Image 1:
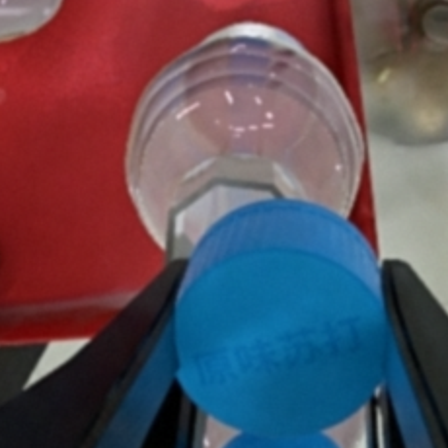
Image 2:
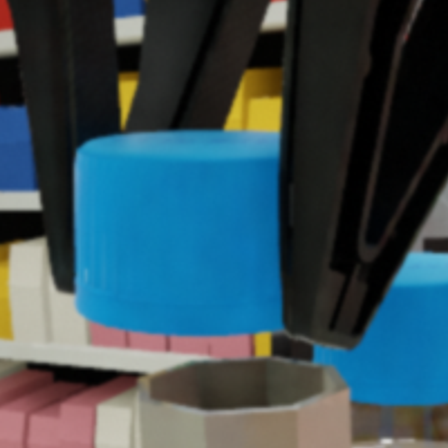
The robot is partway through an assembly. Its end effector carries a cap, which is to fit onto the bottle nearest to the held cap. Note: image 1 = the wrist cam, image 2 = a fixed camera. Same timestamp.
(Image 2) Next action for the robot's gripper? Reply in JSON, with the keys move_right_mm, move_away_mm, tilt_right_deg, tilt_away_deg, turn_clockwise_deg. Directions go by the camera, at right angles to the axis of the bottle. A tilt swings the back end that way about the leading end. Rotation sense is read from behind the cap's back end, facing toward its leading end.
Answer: {"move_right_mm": 3.9, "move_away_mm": -7.8, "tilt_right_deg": -3, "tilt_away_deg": 3, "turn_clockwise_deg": 0}
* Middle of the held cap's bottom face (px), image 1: (282, 291)
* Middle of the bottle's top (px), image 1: (236, 248)
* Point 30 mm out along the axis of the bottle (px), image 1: (228, 335)
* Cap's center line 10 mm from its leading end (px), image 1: (280, 320)
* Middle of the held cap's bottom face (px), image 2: (202, 302)
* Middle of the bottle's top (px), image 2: (239, 382)
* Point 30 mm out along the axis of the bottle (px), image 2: (228, 121)
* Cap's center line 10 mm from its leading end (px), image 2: (202, 221)
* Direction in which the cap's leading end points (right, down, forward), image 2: [0.02, 0.96, 0.27]
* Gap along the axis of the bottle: 8 mm
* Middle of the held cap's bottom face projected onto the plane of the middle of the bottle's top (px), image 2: (206, 367)
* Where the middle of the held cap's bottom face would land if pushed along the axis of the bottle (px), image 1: (281, 271)
